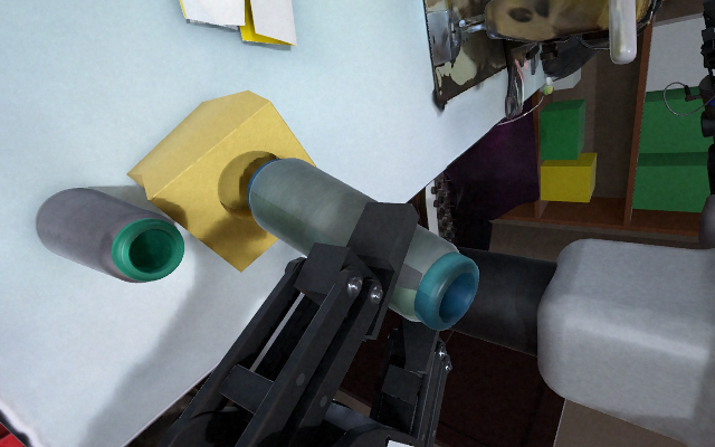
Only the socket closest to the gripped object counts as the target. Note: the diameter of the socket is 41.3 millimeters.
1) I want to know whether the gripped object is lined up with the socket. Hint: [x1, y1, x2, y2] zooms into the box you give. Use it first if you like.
[130, 27, 550, 447]
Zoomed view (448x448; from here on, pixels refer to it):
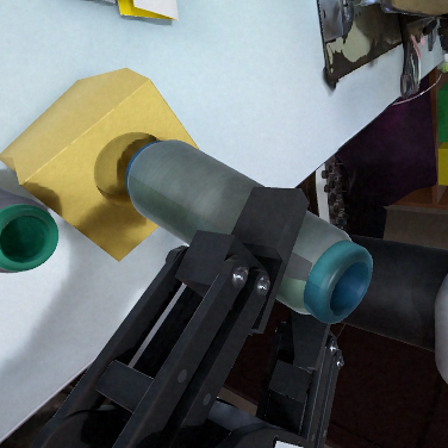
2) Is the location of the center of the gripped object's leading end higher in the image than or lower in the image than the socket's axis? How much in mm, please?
5.5 mm higher
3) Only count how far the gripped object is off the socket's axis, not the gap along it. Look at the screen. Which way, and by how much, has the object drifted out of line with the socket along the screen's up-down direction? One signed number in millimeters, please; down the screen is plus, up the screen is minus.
-5.5 mm
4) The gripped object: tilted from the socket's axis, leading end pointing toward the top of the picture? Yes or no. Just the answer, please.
No
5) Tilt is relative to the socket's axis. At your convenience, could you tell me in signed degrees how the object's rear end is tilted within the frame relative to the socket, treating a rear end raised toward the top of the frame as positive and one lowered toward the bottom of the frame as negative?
+4°
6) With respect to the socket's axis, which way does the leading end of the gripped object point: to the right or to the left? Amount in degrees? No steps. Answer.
6° left
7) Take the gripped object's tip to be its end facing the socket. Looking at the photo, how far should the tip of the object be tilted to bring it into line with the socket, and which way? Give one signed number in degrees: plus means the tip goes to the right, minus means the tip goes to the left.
6°
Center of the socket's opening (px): (135, 171)
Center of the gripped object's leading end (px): (160, 176)
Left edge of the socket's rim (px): (94, 180)
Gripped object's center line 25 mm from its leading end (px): (188, 192)
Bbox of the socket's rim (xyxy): [94, 132, 172, 206]
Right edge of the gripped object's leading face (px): (191, 167)
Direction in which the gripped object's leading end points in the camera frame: [-0.62, -0.34, 0.70]
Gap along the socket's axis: 24.8 mm
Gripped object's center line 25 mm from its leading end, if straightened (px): (182, 198)
